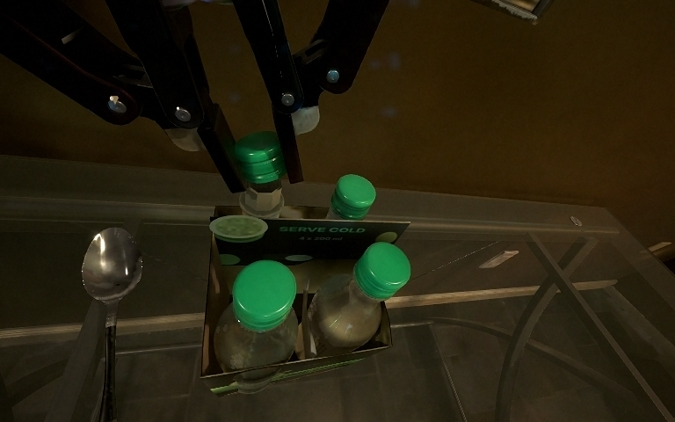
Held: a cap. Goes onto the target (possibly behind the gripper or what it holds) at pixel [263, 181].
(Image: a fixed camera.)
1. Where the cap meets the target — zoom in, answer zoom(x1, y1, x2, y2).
zoom(200, 120, 300, 220)
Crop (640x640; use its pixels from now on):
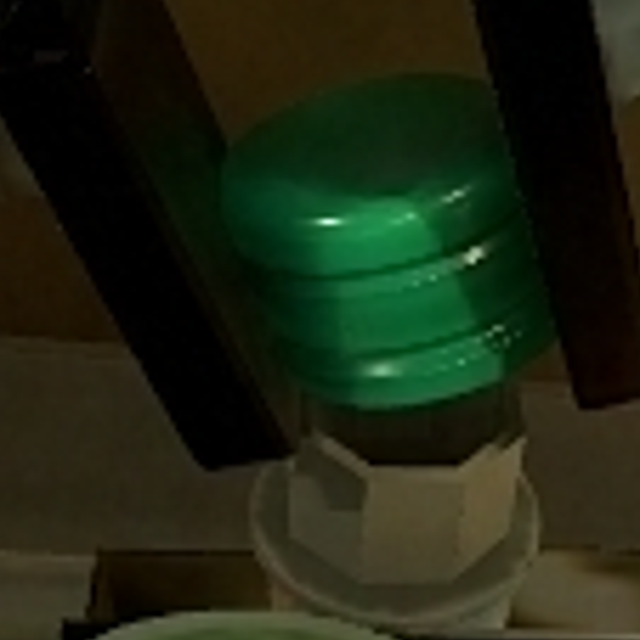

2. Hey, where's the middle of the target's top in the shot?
(409,397)

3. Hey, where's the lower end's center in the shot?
(433,323)

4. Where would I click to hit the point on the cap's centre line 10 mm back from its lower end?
(398,217)

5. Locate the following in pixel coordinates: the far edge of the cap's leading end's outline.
(448,247)

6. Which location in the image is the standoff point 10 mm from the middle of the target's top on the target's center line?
(417,312)

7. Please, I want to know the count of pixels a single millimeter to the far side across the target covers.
8.3

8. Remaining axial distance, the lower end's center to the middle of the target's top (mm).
6.9 mm

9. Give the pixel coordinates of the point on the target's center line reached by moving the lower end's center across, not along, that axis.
(414,339)

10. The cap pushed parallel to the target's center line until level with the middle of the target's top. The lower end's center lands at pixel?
(427,381)

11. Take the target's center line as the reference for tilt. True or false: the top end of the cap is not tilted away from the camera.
False

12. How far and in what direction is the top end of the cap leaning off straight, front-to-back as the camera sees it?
11° away from the camera

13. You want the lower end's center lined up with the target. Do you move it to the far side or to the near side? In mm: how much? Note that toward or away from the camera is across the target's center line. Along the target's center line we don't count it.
2.2 mm to the near side

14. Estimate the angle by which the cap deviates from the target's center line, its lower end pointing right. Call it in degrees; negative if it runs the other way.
20

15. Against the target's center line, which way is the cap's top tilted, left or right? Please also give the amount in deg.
20° left
